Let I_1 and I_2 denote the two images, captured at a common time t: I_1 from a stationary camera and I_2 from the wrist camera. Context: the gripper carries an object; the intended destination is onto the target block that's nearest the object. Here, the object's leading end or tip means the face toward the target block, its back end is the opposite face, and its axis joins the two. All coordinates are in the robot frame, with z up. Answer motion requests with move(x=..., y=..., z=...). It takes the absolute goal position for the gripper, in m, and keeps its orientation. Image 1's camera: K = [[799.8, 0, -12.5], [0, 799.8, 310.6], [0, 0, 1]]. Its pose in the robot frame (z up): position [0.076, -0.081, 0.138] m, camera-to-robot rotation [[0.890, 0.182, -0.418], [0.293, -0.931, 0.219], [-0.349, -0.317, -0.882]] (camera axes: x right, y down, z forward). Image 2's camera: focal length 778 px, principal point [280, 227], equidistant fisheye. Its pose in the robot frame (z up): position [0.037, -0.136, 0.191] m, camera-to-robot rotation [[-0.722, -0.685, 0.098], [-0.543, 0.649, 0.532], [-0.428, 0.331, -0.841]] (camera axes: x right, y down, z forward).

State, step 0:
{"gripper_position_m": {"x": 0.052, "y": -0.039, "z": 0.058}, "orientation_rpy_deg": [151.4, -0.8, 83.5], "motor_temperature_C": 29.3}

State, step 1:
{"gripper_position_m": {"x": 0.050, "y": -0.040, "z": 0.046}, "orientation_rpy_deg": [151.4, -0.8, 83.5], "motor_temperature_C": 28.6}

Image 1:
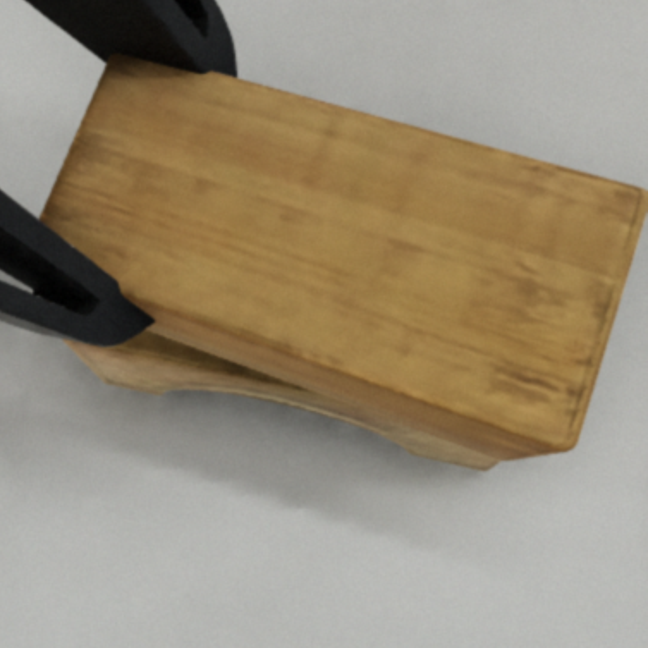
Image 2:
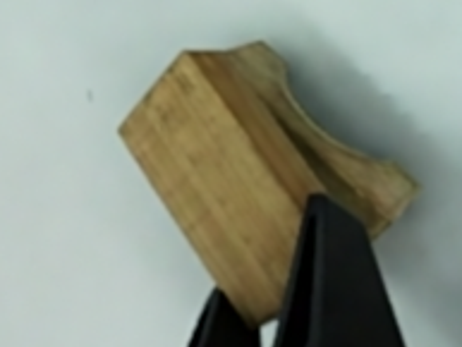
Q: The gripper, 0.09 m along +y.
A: move(x=0.050, y=0.050, z=0.046)
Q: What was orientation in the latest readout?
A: [151.4, -0.8, 83.5]
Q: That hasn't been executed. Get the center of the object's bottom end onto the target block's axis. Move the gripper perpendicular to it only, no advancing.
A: move(x=0.050, y=-0.040, z=0.046)
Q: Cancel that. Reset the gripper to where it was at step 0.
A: move(x=0.052, y=-0.039, z=0.058)
